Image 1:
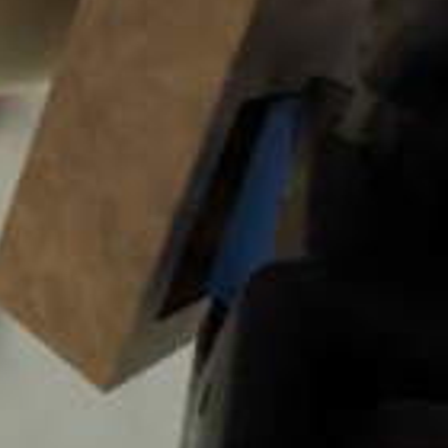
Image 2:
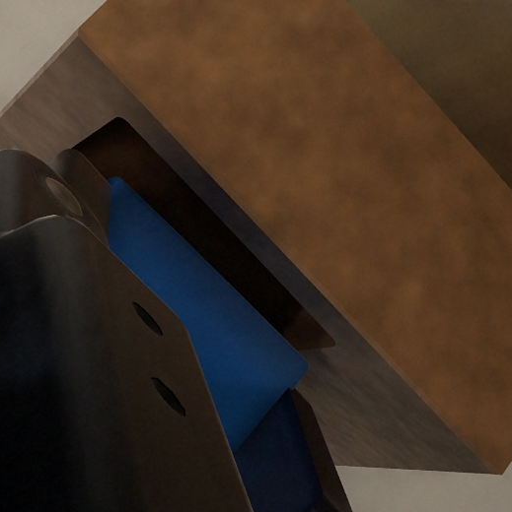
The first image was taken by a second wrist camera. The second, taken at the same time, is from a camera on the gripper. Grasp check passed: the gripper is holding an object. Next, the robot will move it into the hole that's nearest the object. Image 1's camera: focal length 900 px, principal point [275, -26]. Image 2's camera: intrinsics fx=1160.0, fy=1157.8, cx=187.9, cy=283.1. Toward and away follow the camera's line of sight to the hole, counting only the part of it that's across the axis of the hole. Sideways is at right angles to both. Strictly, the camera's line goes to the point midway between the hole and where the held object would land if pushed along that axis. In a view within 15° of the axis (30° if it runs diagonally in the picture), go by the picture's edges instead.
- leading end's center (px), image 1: [264, 186]
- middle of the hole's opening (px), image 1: [233, 202]
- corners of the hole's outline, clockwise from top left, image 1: [239, 101], [307, 87], [228, 286], [153, 326]
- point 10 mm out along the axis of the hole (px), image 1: [286, 235]
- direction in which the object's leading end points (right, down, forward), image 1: [-0.77, -0.40, 0.50]
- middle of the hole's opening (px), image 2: [196, 245]
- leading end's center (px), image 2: [192, 282]
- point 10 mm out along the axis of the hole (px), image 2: [144, 304]
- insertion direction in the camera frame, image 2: [0.62, -0.70, 0.35]
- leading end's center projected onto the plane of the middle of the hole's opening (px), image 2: [204, 269]
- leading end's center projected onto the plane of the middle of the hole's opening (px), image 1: [252, 178]
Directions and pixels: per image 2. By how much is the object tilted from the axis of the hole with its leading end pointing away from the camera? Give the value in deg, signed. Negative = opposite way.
3
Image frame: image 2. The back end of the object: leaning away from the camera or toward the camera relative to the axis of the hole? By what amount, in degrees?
toward, 3°
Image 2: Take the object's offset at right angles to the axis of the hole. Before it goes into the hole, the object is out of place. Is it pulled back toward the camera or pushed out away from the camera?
Pushed out
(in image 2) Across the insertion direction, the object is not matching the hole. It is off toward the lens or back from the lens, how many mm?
Back from the lens, 4.1 mm.
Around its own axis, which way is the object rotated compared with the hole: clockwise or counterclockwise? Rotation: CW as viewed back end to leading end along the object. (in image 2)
counterclockwise
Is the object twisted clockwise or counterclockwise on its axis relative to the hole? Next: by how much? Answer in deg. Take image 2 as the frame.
counterclockwise, 4°
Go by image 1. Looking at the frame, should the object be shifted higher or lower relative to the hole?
Lower
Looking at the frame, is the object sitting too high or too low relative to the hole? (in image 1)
Too high
